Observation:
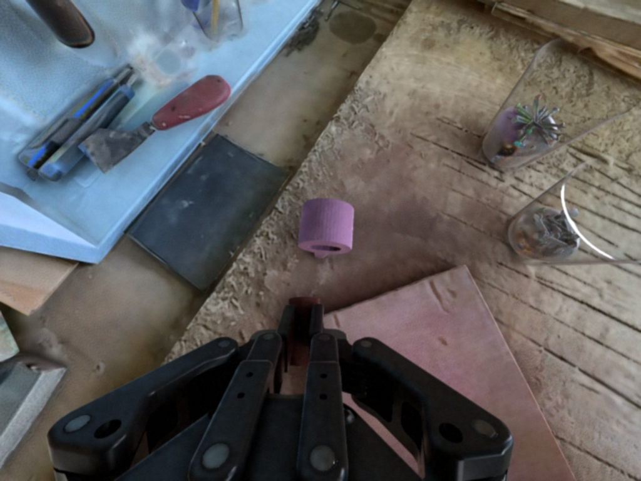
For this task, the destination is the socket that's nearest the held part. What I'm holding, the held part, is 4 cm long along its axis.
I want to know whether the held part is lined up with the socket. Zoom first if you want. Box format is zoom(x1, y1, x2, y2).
zoom(190, 190, 400, 400)
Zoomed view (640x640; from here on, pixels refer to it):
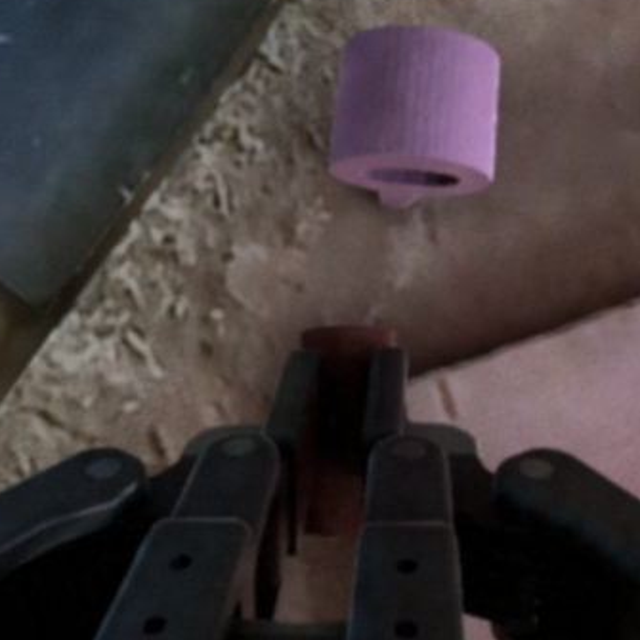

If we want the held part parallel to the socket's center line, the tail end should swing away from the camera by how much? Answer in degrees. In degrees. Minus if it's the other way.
3

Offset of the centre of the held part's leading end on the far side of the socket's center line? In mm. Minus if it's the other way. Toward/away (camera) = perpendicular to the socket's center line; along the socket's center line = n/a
-7

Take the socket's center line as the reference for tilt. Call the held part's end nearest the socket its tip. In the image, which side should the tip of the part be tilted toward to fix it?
Right

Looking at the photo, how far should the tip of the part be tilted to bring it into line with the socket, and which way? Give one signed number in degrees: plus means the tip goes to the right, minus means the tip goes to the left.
5°
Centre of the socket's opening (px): (409, 177)
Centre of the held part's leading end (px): (347, 327)
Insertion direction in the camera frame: [0.09, -0.96, 0.26]
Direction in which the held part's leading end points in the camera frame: [0.00, -0.95, 0.32]
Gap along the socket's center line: 36 mm
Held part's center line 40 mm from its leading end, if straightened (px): (327, 532)
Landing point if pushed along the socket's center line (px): (364, 165)
